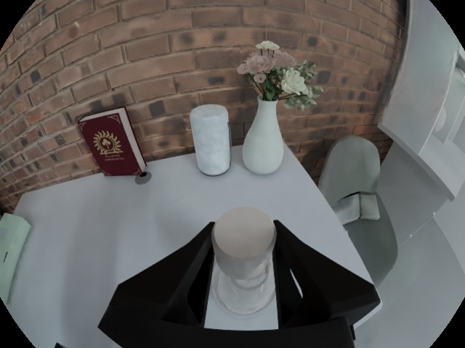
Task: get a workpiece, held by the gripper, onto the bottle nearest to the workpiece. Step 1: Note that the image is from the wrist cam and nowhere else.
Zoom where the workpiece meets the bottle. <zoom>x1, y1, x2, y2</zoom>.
<zoom>190, 200, 290, 300</zoom>
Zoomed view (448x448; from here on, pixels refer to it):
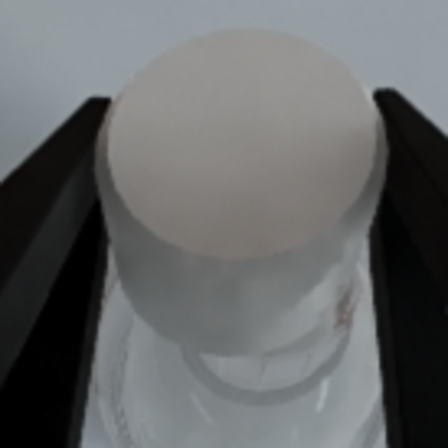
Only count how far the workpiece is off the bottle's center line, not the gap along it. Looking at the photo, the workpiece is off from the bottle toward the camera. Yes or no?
Yes
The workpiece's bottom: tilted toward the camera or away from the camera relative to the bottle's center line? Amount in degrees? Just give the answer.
5 deg toward
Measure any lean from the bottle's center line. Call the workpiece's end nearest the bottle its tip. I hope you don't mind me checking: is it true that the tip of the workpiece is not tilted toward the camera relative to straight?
No
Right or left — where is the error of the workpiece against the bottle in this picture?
Left
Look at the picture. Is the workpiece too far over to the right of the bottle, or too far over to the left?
left
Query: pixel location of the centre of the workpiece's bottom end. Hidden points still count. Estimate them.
(237, 239)
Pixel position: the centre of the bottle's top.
(273, 280)
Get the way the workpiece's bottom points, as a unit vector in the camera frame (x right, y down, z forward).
[0.03, 0.77, 0.63]
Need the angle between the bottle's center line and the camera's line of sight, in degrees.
18
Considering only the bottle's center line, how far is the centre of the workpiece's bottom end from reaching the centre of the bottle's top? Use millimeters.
29.8 mm
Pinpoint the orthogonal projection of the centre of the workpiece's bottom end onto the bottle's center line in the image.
(287, 221)
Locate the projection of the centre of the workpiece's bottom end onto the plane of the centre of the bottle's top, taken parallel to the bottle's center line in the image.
(232, 295)
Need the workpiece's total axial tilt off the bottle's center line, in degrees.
5
